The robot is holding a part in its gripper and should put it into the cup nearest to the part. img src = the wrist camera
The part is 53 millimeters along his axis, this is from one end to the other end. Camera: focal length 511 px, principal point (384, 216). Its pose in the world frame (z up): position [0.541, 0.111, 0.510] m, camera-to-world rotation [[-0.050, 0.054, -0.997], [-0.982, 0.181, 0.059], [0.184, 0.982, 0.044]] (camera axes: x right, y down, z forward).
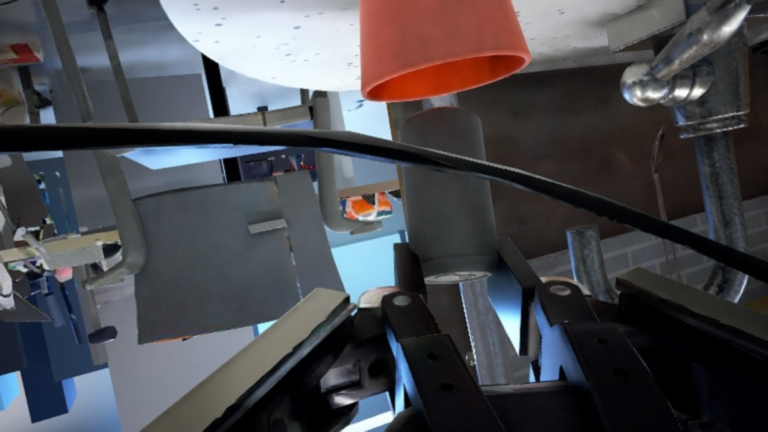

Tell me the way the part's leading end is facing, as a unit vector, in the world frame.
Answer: [-0.33, -0.08, -0.94]

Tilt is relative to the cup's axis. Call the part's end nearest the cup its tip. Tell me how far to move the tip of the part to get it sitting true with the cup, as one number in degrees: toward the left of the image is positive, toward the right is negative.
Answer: 3.1°

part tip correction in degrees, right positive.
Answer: -3.1

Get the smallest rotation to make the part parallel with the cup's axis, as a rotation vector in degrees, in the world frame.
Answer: [5, -19, 0]

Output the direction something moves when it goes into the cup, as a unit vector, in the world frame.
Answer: [0.00, 0.00, -1.00]

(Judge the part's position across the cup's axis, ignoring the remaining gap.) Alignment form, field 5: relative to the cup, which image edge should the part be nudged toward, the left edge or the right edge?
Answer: Right edge

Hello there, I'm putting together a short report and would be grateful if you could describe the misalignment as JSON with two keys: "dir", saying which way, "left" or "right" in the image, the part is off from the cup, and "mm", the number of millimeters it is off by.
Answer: {"dir": "left", "mm": 4.5}

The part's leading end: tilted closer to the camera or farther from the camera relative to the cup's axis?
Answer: Farther

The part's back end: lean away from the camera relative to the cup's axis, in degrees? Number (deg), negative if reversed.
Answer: -19.6
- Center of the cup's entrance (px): (444, 81)
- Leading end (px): (438, 123)
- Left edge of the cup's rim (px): (368, 97)
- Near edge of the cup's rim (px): (442, 63)
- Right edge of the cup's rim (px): (525, 63)
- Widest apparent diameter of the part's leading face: 81 px
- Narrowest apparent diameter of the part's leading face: 35 px
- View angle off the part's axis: 64.1°
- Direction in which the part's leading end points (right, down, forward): [-0.07, -0.96, 0.28]
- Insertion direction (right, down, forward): [-0.18, -0.98, -0.04]
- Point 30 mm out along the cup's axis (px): (460, 168)
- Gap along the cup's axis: 13.6 mm
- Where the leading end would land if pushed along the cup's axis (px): (431, 83)
